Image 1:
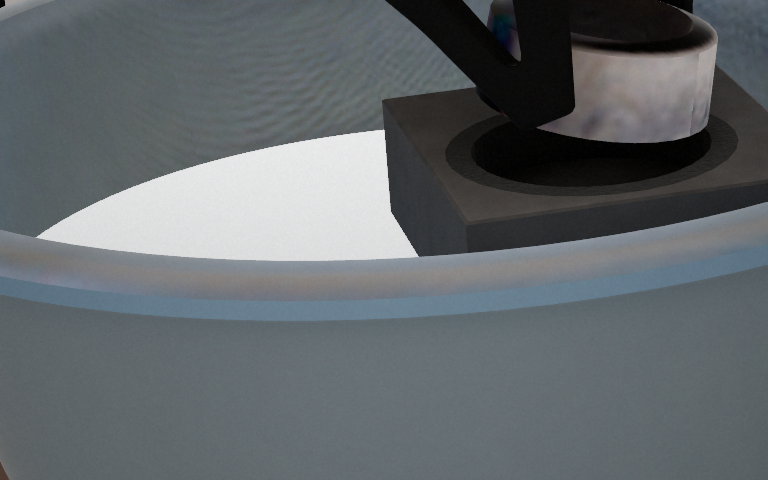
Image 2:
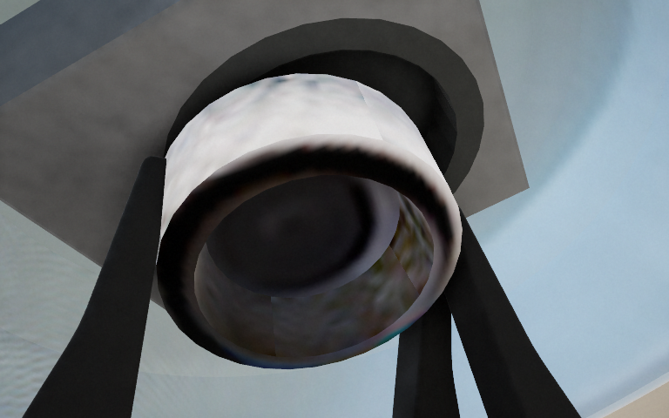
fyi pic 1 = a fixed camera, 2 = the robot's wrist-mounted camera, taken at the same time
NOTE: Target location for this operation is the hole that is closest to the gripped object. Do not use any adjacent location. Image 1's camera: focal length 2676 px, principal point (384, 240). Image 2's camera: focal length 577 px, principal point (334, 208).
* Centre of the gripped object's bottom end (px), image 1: (591, 101)
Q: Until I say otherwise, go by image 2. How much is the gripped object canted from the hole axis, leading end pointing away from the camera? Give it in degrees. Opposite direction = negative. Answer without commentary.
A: 11
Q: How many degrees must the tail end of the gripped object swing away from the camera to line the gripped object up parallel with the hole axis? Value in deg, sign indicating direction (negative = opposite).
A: 11
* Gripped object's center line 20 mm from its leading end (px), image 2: (316, 269)
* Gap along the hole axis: 8.0 mm
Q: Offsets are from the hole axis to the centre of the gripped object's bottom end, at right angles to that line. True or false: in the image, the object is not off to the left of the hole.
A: False
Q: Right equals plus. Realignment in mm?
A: 8.5 mm
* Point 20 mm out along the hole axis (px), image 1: (586, 63)
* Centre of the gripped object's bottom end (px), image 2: (298, 203)
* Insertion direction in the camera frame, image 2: [-0.24, -0.72, 0.65]
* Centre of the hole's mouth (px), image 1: (590, 145)
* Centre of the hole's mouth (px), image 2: (330, 167)
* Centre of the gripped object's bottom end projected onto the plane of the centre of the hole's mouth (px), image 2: (291, 176)
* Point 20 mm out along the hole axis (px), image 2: (354, 238)
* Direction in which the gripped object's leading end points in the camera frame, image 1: [-0.12, 0.92, 0.37]
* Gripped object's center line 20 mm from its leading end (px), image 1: (603, 20)
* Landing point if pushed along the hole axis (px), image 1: (593, 133)
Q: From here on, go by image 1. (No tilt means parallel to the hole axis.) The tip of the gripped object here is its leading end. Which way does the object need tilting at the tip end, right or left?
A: Right
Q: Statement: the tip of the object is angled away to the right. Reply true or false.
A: false
